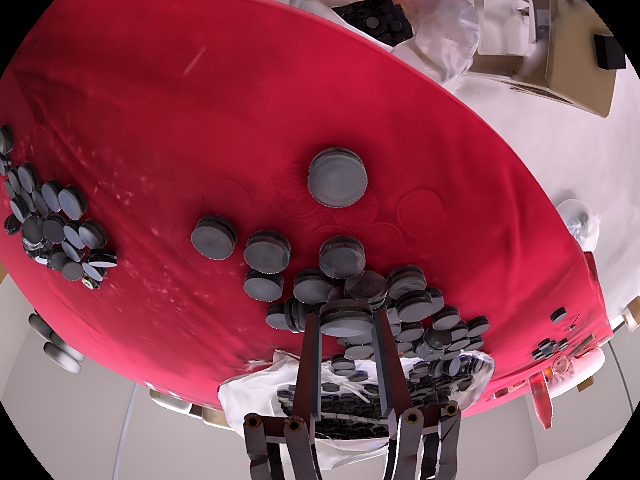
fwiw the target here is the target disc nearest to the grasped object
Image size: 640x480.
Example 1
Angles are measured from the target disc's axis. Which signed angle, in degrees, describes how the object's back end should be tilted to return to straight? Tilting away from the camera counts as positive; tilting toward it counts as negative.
-9.0°
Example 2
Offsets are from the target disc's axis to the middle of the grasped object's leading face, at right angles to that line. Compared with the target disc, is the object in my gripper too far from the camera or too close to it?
It's too far from the camera.
